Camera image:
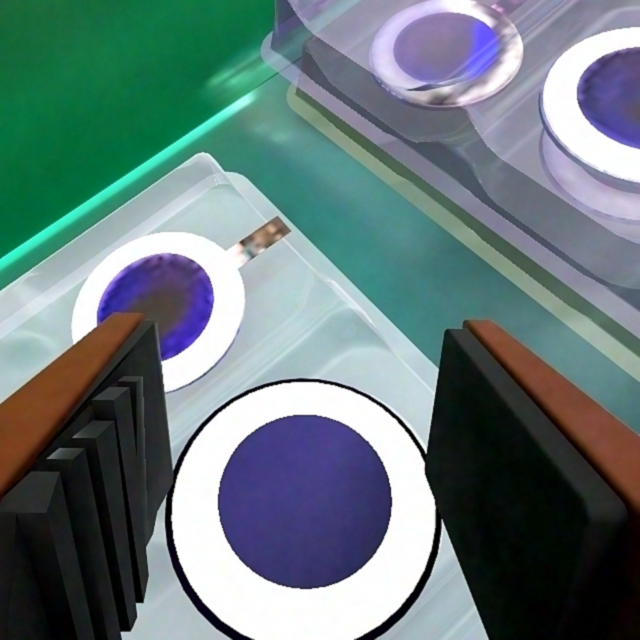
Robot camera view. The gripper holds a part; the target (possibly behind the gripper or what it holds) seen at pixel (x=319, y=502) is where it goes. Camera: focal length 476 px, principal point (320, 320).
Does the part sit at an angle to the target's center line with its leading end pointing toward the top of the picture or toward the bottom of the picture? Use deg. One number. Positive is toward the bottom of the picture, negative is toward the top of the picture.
17
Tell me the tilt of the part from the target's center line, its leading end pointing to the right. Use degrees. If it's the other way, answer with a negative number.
-10
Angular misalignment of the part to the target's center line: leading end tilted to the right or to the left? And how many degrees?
left, 10°
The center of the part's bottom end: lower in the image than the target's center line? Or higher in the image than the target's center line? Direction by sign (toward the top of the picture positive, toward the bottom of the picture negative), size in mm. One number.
0.2
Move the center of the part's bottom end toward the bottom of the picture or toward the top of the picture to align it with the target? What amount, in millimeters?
down, 0.2 mm
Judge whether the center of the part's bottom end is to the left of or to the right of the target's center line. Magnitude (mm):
left, 0.4 mm
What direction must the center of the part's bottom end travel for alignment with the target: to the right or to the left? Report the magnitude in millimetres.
right, 0.4 mm
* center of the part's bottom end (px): (305, 497)
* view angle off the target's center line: 7°
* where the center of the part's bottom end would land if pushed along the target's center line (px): (317, 501)
